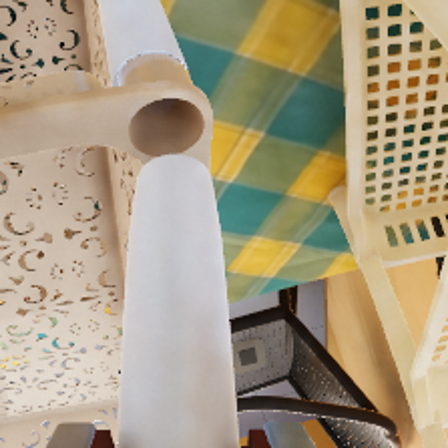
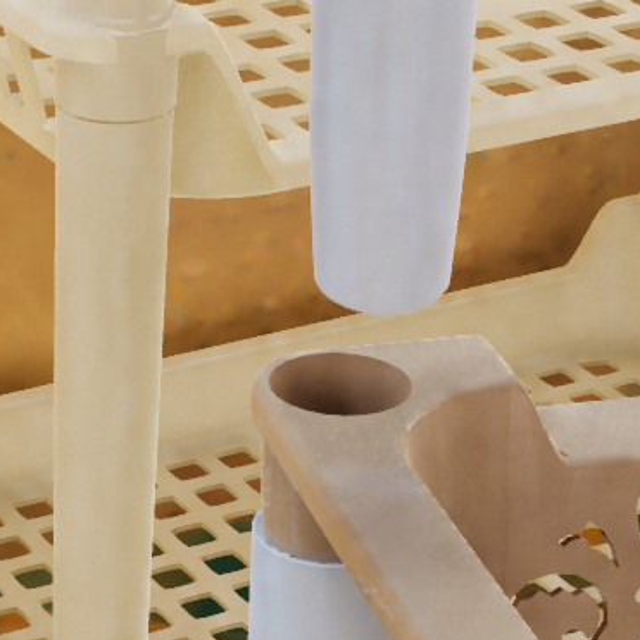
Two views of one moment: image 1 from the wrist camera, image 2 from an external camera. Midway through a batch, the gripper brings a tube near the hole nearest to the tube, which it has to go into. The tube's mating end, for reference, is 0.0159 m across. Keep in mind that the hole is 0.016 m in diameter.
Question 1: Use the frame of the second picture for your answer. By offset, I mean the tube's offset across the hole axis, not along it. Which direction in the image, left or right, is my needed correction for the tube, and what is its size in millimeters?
Left, 3.8 mm

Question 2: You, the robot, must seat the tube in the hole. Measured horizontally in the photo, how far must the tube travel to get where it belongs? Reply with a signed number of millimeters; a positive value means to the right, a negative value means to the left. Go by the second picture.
-3.8 mm

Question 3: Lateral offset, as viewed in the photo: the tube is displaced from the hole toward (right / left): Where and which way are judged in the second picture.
Right

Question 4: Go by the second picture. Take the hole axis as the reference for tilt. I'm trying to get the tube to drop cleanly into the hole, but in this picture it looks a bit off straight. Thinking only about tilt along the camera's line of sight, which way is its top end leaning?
Toward the camera

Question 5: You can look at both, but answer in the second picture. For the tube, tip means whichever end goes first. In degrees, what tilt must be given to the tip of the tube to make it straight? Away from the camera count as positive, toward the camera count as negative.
-10°

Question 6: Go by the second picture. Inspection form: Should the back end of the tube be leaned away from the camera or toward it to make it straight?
The back end should be leaned 10° away from the camera.

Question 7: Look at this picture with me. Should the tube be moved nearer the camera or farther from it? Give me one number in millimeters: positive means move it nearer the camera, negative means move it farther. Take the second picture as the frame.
+0.9 mm

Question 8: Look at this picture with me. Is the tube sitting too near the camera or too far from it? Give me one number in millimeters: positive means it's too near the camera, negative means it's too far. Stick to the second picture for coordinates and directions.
-0.9 mm

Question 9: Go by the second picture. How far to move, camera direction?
0.9 mm toward the camera.
